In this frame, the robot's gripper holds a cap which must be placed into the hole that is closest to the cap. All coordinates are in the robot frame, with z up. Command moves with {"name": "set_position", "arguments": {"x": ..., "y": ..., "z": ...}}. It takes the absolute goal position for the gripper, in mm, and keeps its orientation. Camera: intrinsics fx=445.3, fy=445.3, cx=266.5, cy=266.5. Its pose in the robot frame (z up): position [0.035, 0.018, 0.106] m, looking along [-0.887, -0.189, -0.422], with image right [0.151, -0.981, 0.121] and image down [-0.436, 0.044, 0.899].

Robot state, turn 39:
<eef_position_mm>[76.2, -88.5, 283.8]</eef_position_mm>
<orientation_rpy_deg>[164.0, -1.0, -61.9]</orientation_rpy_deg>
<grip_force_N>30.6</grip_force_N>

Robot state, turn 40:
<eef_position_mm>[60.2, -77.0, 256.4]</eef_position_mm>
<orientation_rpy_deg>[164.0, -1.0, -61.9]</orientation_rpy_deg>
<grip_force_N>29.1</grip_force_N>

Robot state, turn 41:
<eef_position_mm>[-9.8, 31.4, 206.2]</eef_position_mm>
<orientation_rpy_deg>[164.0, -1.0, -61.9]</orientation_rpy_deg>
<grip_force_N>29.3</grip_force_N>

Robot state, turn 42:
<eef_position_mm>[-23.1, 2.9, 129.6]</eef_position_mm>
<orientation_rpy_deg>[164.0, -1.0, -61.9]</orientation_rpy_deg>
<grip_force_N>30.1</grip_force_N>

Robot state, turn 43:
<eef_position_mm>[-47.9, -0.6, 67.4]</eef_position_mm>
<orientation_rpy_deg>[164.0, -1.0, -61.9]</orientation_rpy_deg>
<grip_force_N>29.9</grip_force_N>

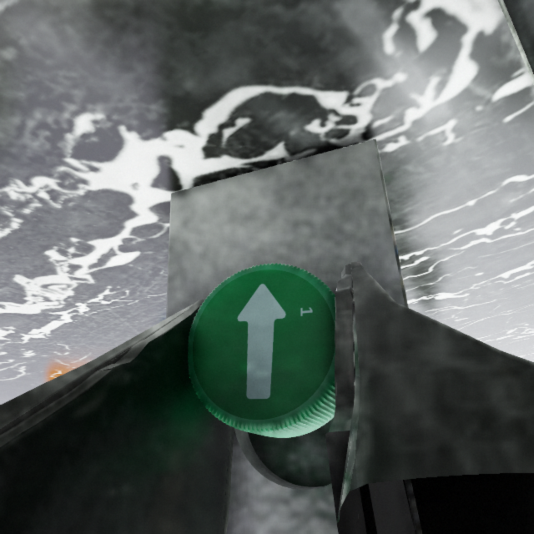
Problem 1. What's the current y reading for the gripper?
-0.6
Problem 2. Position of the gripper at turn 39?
[76.2, -88.5, 283.8]
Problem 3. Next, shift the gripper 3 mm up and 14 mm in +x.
{"name": "set_position", "arguments": {"x": -33.9, "y": -0.6, "z": 70.4}}
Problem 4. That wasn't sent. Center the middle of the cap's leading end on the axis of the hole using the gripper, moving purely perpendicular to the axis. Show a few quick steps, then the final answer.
Now at [-47.9, -0.6, 67.4]
Move by [-1.5, 2.7, 8.0]
x: -47.9 - 1.5 = -49.4
y: -0.6 + 2.7 = 2.1
z: 67.4 + 8.0 = 75.4
Final answer: {"name": "set_position", "arguments": {"x": -49.4, "y": 2.1, "z": 75.4}}
